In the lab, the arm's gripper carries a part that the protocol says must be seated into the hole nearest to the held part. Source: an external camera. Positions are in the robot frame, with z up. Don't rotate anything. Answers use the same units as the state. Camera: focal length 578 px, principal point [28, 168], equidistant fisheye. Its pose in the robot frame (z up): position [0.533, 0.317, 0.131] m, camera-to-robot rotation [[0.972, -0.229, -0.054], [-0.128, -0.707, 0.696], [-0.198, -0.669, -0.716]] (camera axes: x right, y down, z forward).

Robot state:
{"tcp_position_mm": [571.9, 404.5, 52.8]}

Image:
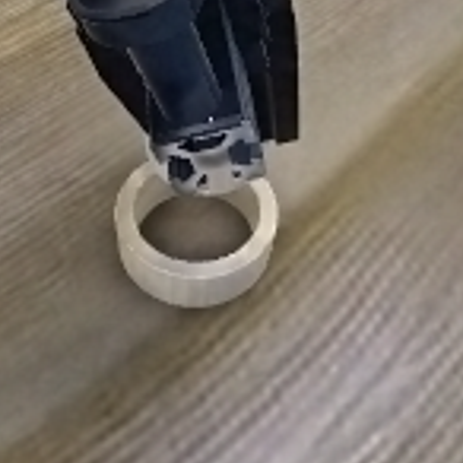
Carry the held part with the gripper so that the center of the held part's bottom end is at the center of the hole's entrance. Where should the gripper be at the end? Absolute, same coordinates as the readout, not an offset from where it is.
[568.0, 399.4, 36.3]
